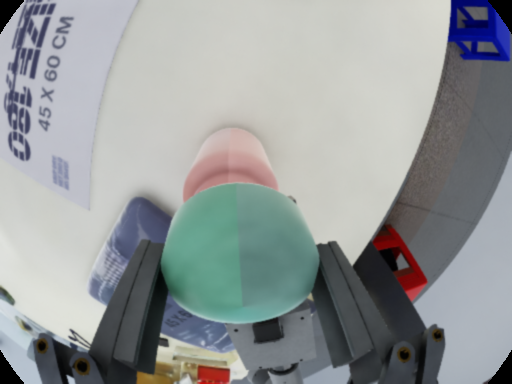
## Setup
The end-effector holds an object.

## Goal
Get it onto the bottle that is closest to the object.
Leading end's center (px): (239, 239)
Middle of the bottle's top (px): (230, 217)
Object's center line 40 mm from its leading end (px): (242, 305)
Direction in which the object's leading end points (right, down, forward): [-0.10, -0.49, 0.87]
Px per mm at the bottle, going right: 1.4
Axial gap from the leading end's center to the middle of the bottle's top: 33 mm
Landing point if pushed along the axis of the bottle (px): (237, 206)
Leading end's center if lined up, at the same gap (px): (229, 251)

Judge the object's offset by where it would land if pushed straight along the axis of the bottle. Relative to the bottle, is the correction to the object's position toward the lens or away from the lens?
Away from the lens

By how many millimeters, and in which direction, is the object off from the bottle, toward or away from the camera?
9 mm toward the camera

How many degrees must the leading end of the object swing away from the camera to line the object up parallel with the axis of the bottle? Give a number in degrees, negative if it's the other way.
0
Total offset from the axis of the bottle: 10 mm
